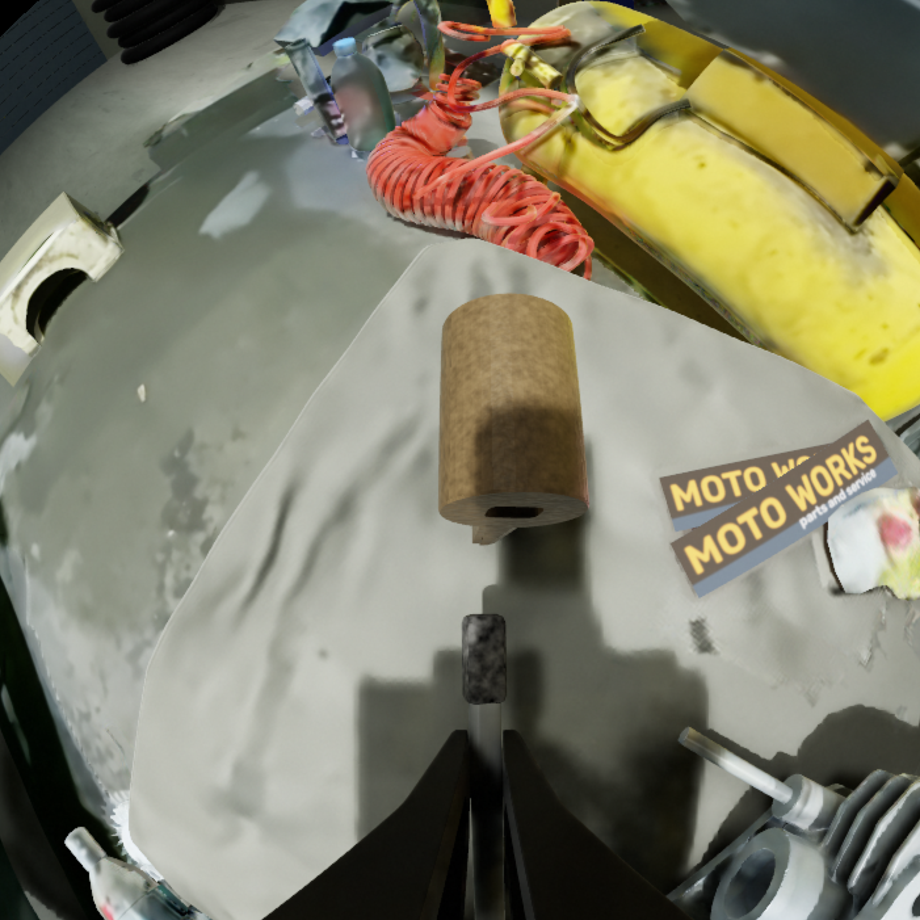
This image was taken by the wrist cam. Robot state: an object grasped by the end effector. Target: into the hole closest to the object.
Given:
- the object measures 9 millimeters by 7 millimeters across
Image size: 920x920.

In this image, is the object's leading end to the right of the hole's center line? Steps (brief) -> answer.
Leading end at [483, 614], hole at [513, 512]
Gap along the axis ≈ 21.8 mm
Pushed straight in, it lands at [481, 517]
Its miss has a component of 32.8 px to the left
Scale that way ≈ 4.48 px/mm
Offset = 32.8 / 4.48 = 7.3 mm
Final answer: No

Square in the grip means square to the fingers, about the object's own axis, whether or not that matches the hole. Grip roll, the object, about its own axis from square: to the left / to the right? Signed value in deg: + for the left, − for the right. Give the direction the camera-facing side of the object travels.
-19

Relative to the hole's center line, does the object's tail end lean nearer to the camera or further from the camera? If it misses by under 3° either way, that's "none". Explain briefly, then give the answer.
If it were straight, the object would be seen about 88° from end-on
It's seen about 89° from end-on
Its tail end leans 89 - 88 = 1° further from the camera, so its leading end points nearer to the camera
Final answer: none

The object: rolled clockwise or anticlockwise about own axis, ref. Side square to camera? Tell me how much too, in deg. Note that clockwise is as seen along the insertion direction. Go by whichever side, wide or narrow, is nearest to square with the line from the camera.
18° clockwise

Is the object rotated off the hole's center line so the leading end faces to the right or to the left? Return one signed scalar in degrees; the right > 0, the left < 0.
1
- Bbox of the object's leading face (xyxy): [460, 613, 506, 614]
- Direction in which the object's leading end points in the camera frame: [-0.02, -0.98, 0.20]
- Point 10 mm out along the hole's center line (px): [515, 557]
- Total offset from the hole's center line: 8.4 mm
